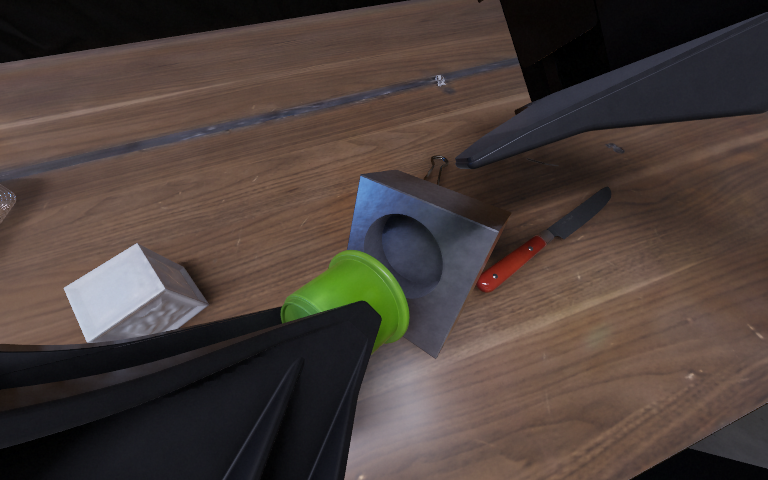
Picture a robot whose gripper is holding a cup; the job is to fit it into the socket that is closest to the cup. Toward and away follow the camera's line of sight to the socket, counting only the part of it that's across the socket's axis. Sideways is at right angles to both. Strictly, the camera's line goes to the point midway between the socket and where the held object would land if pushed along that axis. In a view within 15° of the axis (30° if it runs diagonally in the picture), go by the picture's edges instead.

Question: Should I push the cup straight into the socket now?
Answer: No. Tilt the cup's rear end 7° closer to the camera, pivoting on its leading end. Move the cup 6.0 mm up in the image and 6.2 mm closer to the camera. Then push it straight in.
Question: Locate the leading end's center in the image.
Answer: (366, 296)
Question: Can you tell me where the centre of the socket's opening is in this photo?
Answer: (399, 257)
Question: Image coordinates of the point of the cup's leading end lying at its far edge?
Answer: (344, 311)
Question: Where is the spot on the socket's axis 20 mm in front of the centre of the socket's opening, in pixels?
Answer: (380, 270)
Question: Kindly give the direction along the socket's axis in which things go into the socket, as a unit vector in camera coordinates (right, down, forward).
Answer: [0.54, -0.29, 0.79]
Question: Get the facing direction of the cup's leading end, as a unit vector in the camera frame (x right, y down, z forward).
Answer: [0.60, -0.36, 0.72]
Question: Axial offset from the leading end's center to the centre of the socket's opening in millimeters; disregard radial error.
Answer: 32.7 mm
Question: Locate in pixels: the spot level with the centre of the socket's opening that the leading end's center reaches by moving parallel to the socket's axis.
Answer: (399, 270)
